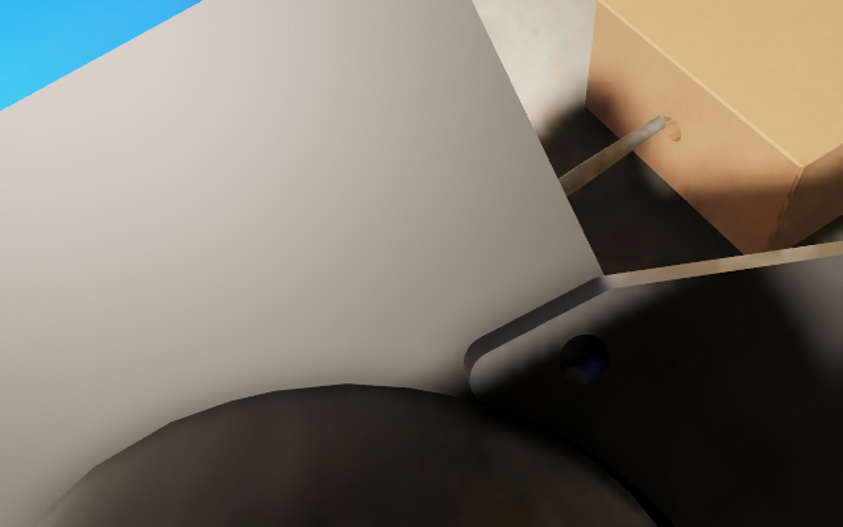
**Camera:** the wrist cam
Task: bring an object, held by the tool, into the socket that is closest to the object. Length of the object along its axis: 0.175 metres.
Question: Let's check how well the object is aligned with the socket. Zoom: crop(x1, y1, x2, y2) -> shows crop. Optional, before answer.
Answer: crop(560, 60, 720, 220)
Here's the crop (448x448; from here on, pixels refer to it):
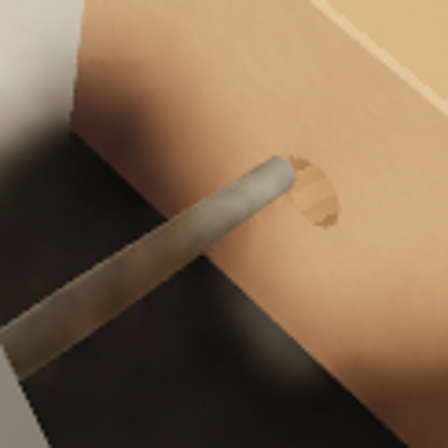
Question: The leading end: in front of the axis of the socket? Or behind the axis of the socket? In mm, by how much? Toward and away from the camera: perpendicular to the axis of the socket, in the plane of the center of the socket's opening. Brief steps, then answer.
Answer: Leading end at [281, 171], socket at [312, 193]
Gap along the axis ≈ 1.0 mm
Pushed straight in, it lands at [291, 166]
Its miss has a component of 5.0 px away from the viewer
Scale that way ≈ 7.06 px/mm
Offset = 5.0 / 7.06 = 0.7 mm
So: 0.7 mm behind
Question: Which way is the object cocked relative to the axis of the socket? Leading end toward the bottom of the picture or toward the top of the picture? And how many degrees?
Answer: 4° up
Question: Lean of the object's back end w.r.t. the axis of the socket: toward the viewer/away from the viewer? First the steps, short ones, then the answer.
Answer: If it were straight, the object would be seen about 58° from end-on
It's seen about 53° from end-on
Its back end leans 58 - 53 = 5° toward the viewer, so its leading end points away from the viewer
So: Toward
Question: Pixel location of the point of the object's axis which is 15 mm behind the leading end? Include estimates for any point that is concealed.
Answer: [147, 262]
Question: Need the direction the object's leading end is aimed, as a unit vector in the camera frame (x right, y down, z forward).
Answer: [0.79, -0.52, 0.33]
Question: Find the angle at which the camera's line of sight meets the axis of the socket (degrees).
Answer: 58
